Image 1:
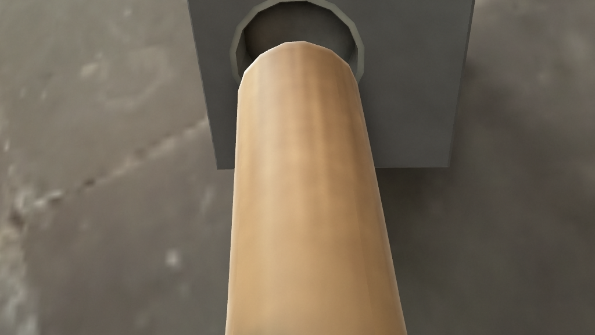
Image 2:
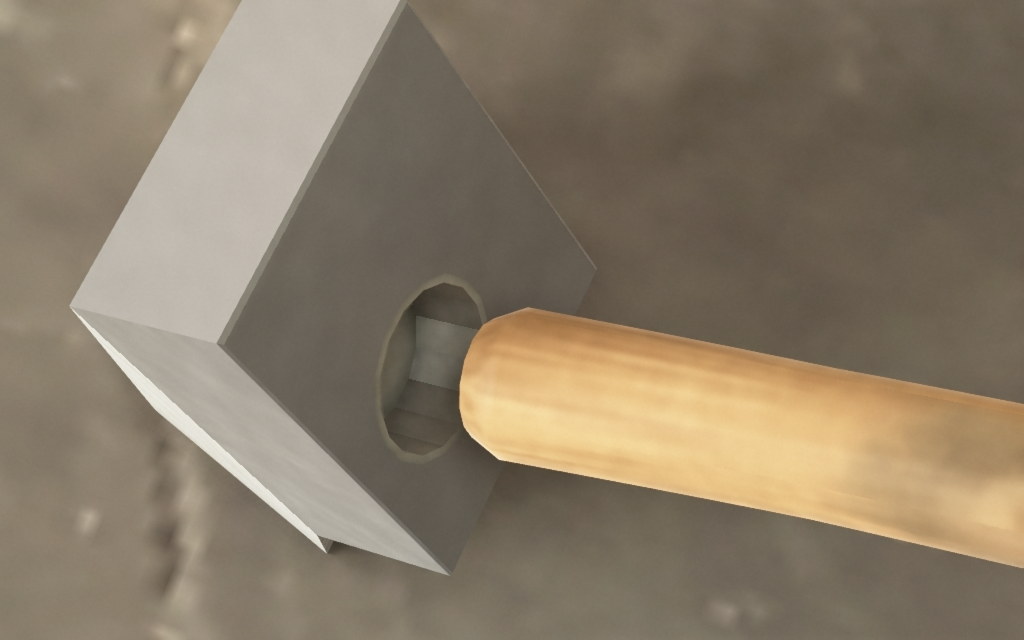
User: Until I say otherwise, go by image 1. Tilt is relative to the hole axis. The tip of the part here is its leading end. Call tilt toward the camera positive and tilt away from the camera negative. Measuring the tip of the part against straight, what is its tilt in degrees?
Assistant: +4°

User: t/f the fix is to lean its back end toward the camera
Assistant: true

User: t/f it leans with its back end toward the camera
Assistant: false

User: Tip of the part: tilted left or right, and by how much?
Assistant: Left by 7°

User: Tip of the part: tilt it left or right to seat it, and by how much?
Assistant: Right by 7°
